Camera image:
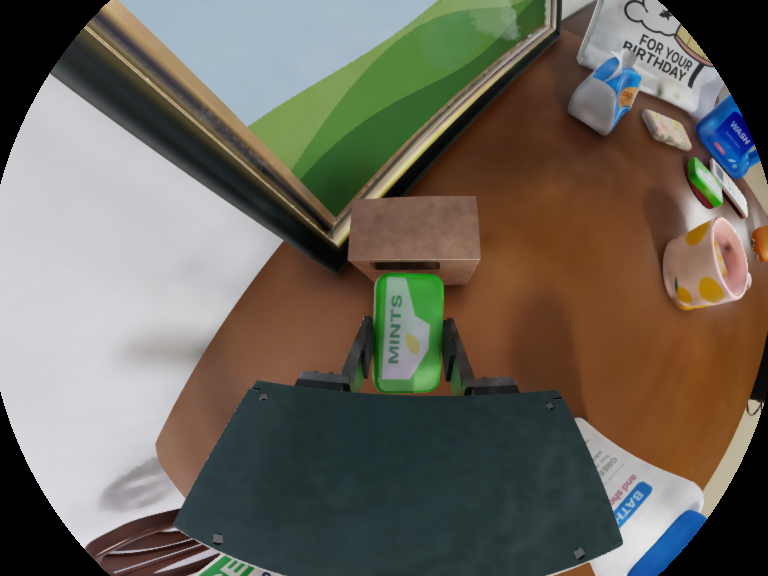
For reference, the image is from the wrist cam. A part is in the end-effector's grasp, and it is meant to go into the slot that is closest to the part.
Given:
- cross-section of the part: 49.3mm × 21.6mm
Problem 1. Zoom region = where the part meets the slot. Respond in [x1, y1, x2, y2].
[340, 230, 560, 450]
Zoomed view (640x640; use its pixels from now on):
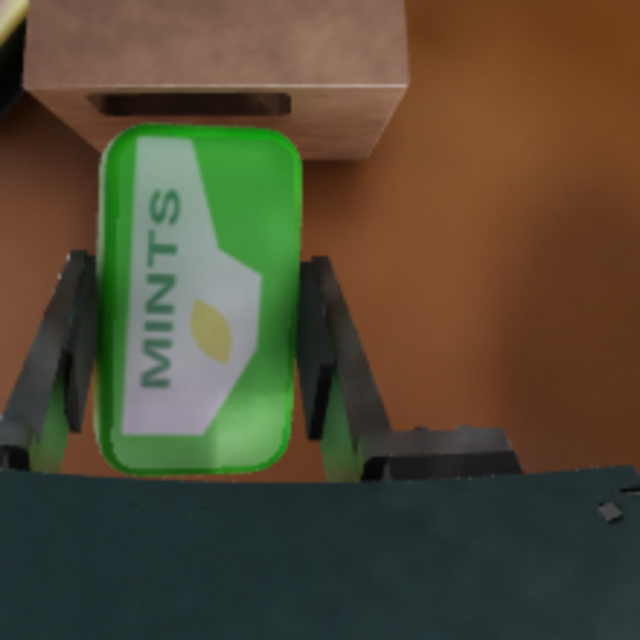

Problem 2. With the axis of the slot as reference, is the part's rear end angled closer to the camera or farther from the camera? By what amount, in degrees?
farther, 7 degrees

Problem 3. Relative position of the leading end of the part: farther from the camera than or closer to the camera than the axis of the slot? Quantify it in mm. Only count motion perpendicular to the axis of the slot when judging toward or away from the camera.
Unclear from this view: probably between 7 mm closer and 6 mm farther. I'd look again from closer, or from another side.

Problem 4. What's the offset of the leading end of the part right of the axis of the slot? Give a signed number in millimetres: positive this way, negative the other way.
+3

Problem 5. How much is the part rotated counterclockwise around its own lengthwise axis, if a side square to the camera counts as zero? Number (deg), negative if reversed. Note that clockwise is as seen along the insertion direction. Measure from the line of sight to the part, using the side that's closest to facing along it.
-12

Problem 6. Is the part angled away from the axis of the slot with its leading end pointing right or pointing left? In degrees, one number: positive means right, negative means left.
0

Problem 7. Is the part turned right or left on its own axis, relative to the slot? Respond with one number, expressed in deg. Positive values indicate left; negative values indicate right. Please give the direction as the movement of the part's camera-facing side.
-18

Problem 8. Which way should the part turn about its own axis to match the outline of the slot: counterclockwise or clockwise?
counterclockwise

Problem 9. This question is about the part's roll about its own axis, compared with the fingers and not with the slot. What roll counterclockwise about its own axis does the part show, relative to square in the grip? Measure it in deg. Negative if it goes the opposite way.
-12

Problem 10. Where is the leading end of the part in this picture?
(200, 128)

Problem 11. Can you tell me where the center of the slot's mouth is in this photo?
(190, 104)

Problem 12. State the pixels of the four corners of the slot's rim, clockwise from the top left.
(81, 94), (291, 92), (290, 115), (102, 116)

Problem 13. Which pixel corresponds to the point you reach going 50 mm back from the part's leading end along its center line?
(194, 324)

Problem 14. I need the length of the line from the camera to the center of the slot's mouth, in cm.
20.5 cm

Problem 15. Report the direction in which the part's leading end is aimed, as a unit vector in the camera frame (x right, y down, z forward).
[0.03, -1.00, 0.04]

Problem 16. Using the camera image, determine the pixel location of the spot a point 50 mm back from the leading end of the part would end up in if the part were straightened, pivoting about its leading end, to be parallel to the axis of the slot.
(195, 327)

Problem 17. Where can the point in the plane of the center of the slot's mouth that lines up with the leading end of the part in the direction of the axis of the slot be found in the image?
(201, 104)
